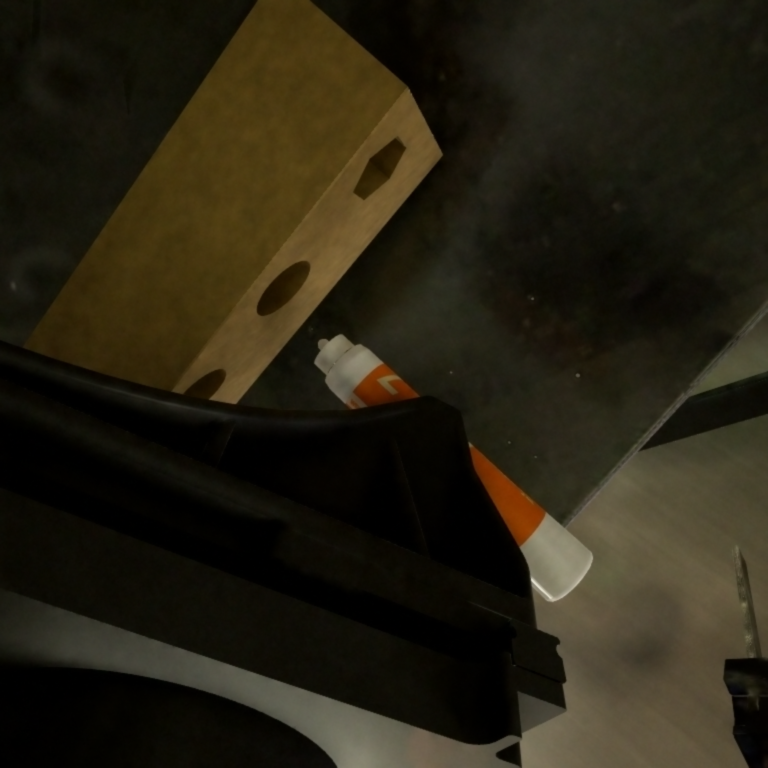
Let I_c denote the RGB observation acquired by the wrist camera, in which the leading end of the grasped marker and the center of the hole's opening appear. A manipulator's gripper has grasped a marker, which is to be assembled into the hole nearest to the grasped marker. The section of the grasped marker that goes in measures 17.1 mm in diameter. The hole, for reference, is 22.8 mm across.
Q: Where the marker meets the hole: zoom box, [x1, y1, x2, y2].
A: [210, 190, 440, 420]
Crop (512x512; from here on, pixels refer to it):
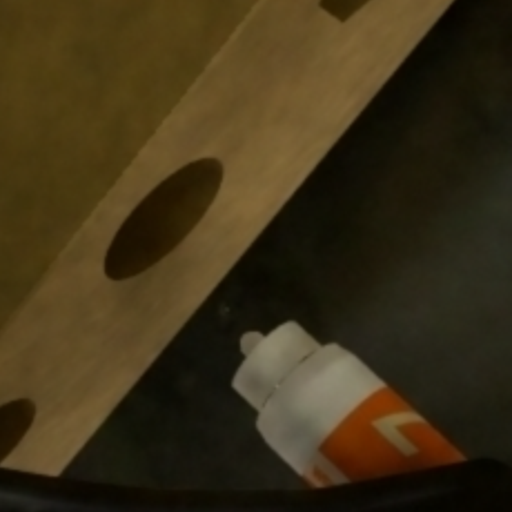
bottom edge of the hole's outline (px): [108, 278]
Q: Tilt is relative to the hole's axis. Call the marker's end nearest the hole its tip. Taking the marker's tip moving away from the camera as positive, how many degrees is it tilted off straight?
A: 2°
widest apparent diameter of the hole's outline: 162 px
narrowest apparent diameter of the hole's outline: 57 px
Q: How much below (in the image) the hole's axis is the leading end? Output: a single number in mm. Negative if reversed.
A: 3.9
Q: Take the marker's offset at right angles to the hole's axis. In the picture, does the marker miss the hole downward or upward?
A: It misses downward in the picture.
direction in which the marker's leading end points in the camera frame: [-0.72, -0.68, 0.15]
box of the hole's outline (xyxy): [103, 157, 223, 280]
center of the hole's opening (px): [165, 220]
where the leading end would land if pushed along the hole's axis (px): [145, 240]
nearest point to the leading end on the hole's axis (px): [263, 315]
